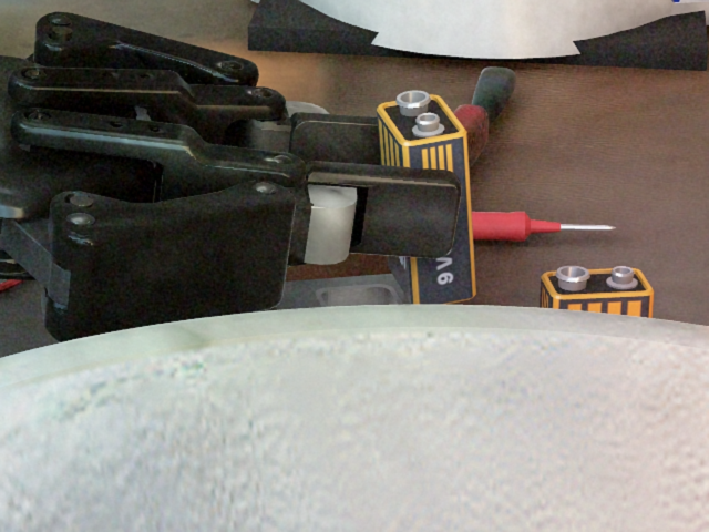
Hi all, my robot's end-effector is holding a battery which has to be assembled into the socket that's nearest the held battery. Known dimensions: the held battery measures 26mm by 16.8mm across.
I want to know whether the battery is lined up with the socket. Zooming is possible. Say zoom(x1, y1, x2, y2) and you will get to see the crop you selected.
zoom(220, 0, 640, 420)
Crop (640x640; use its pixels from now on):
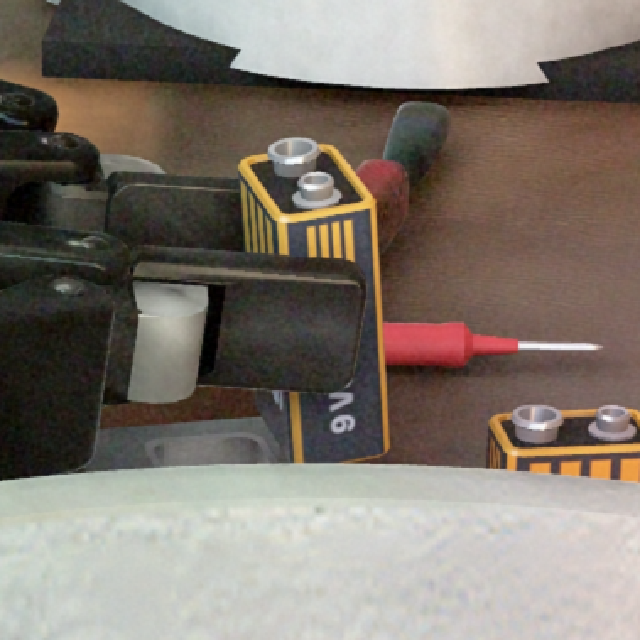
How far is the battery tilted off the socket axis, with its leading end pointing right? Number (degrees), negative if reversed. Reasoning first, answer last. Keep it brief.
Leading end at (322, 429)
30 mm back along its center line: (311, 265)
If it were straight, that would be at (327, 258)
The difference has a component of 16.1 px left
At about 6.23 px/mm, that's 16.1 / 6.23 = 2.6 mm
Its top leans asin(2.6 / 30) = 5° that way, so its leading end points right
Answer: 5
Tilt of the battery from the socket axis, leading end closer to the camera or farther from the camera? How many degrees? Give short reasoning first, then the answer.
If it were straight, the battery would be seen about 67° from end-on
It's seen about 62° from end-on
Its top leans 67 - 62 = 5° closer to the camera, so its leading end points farther from the camera
Answer: 5° farther
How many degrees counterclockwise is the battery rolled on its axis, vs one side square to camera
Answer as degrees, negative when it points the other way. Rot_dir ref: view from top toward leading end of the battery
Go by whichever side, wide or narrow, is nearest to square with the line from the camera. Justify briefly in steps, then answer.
Across its leading end, its midline runs from (273, 439) to (371, 420)
Square to the camera, that would run from (271, 433) to (373, 426)
So it's rolled about 15° counterclockwise
Answer: 15
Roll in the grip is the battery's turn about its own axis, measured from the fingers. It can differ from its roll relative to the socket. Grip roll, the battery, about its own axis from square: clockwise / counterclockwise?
counterclockwise
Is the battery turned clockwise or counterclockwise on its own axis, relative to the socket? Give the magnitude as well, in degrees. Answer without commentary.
2° counterclockwise
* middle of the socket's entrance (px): (220, 471)
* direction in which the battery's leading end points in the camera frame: [0.07, 0.88, 0.46]
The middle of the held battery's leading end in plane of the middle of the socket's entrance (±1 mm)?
no
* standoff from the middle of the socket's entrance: 7.5 mm
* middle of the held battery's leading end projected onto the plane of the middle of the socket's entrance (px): (321, 471)
